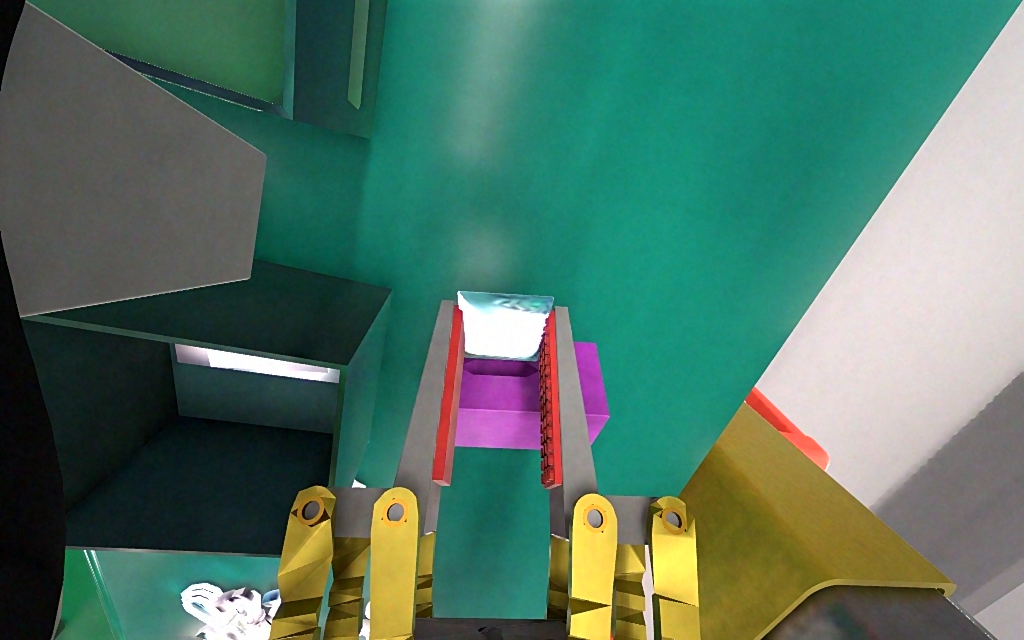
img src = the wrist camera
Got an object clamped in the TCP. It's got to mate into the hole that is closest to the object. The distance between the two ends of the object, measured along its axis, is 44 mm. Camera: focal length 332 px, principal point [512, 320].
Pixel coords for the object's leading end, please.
[500, 358]
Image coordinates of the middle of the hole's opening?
[500, 368]
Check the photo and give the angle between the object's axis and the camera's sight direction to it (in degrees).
29 degrees
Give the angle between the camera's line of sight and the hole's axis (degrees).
33 degrees
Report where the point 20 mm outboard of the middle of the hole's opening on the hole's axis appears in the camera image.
[502, 340]
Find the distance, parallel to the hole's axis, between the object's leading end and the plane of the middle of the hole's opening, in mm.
1.6 mm
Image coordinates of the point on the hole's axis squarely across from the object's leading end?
[500, 366]
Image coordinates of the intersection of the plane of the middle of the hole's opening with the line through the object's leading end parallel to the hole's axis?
[500, 360]
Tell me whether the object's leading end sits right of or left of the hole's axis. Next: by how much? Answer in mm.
0.0 mm
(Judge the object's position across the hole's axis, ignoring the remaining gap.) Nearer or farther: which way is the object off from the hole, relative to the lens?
Farther
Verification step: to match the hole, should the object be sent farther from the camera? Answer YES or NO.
NO
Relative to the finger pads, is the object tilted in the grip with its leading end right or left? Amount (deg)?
0 degrees
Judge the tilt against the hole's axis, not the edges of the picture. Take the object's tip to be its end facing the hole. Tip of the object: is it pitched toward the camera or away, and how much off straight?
Away, 6°
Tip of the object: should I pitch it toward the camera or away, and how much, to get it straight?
Toward, 6°
